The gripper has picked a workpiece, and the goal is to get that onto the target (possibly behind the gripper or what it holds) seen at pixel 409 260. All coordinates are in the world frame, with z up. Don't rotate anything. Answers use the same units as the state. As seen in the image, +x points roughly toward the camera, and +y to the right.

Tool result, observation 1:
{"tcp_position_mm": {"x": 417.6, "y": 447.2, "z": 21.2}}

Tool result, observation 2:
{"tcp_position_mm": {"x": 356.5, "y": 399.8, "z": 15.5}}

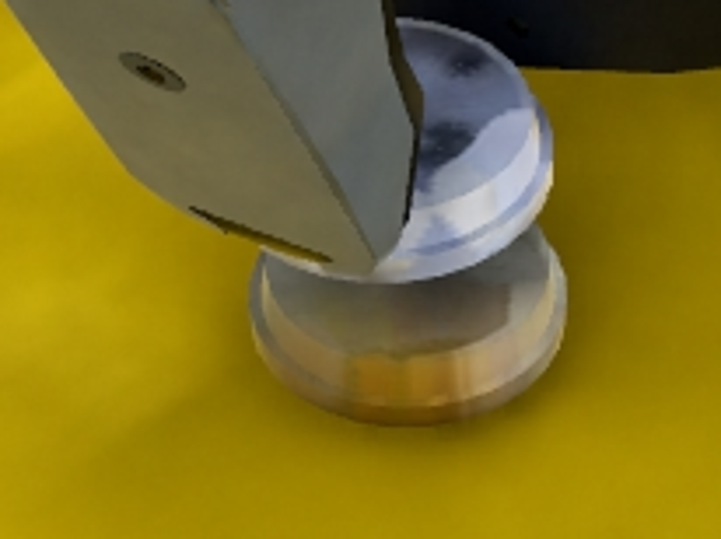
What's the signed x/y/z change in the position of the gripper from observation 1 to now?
{"x": -61.1, "y": -47.4, "z": -5.7}
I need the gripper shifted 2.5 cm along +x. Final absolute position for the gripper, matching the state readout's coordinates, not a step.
{"x": 381.5, "y": 399.8, "z": 15.5}
